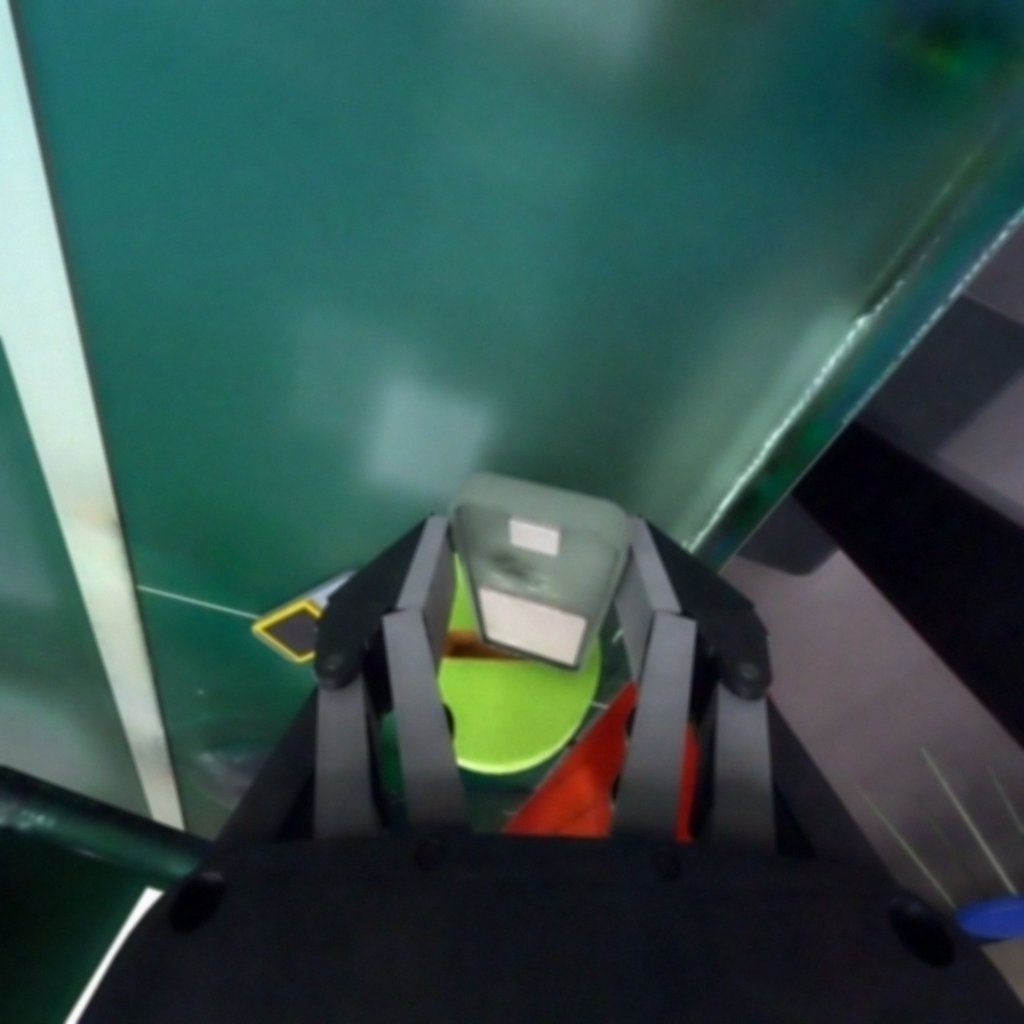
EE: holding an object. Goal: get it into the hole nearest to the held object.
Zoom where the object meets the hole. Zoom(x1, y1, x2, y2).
zoom(410, 450, 770, 810)
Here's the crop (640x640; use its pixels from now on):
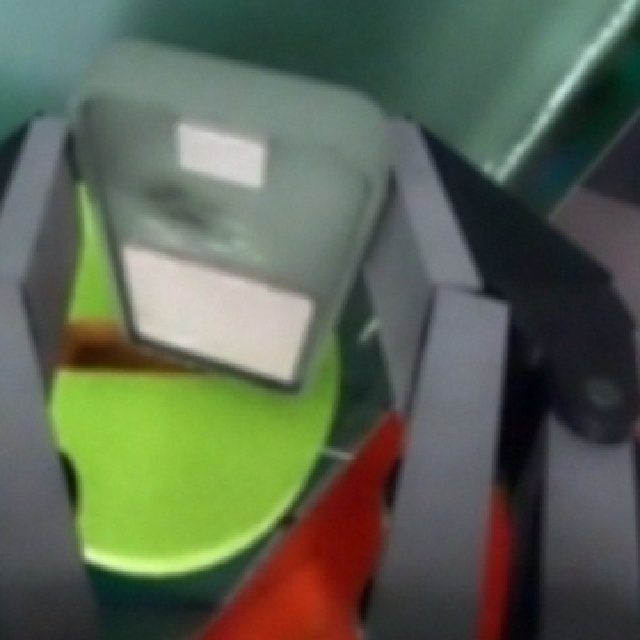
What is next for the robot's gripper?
Twist the object 16° counterclockwise, as seen from its back end. Move the object 17 mm left and 4 mm away from the camera. Then guide it straight in.
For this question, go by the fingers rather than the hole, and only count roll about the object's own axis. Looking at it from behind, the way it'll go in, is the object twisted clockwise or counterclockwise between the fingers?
clockwise
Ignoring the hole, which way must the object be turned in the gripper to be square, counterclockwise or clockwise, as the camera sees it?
It must be turned counterclockwise in the gripper.
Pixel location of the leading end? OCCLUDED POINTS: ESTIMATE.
(218, 353)
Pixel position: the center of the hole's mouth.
(153, 347)
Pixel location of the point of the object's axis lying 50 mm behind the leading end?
(222, 273)
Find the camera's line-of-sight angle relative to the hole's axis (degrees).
19°
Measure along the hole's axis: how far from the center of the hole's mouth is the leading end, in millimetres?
5 mm
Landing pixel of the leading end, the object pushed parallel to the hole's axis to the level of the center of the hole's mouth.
(218, 359)
